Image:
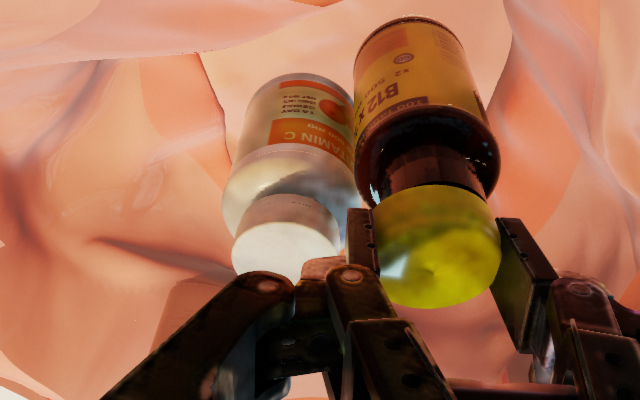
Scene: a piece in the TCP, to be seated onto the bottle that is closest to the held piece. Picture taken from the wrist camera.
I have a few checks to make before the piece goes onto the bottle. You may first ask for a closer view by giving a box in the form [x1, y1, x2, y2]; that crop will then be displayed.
[300, 150, 550, 400]
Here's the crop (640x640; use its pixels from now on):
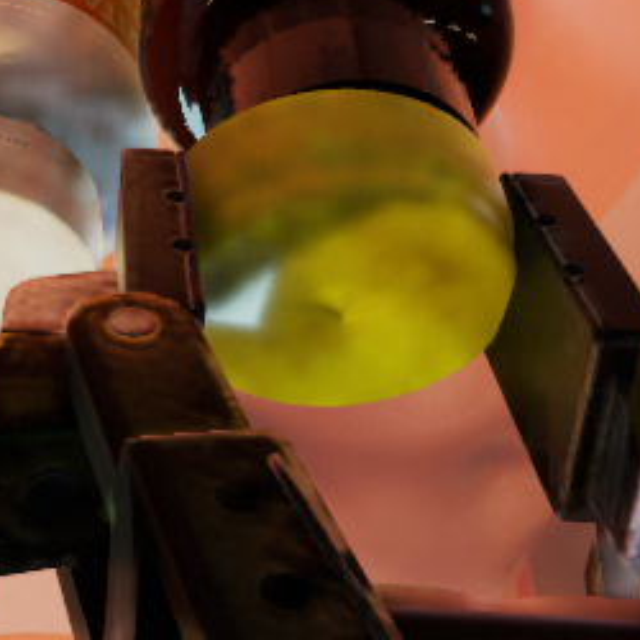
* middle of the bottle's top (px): x=347, y=187
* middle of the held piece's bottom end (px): x=326, y=213
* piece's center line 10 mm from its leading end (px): x=336, y=278
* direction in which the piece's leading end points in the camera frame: [0.03, -0.69, 0.72]
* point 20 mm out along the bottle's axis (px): x=368, y=310
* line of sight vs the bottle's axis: 43 deg
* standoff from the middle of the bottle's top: 3.2 mm
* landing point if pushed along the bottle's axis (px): x=324, y=195
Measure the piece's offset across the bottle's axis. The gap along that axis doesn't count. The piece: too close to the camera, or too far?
Too far
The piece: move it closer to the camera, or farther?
Closer
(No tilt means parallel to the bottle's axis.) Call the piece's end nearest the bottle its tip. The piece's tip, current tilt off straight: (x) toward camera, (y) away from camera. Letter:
x
